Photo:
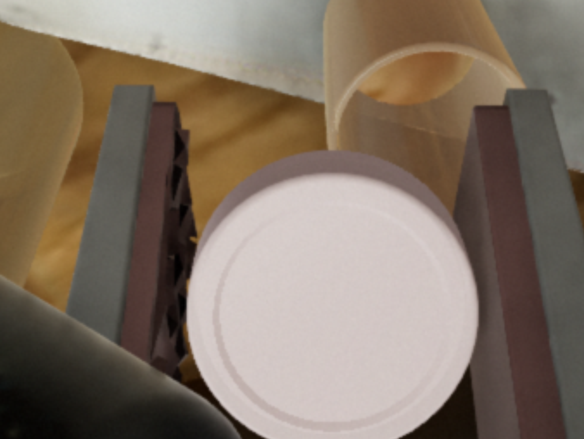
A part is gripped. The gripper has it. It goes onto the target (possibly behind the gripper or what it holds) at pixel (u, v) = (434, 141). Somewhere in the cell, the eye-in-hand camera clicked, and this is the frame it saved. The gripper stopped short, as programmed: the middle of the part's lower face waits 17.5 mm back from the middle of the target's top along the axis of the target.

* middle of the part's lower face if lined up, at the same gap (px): (463, 244)
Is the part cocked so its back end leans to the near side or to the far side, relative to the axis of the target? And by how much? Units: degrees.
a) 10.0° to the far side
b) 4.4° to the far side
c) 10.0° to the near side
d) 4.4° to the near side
c
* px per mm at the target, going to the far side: 9.0
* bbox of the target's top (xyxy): [328, 43, 540, 234]
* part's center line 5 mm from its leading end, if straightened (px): (333, 323)
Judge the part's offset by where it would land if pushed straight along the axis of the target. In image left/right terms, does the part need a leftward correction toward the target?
No
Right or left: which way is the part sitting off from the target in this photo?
left
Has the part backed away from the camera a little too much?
Yes
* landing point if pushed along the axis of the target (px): (322, 175)
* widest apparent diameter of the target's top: 215 px
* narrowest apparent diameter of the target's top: 190 px
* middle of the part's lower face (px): (330, 284)
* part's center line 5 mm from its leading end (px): (331, 313)
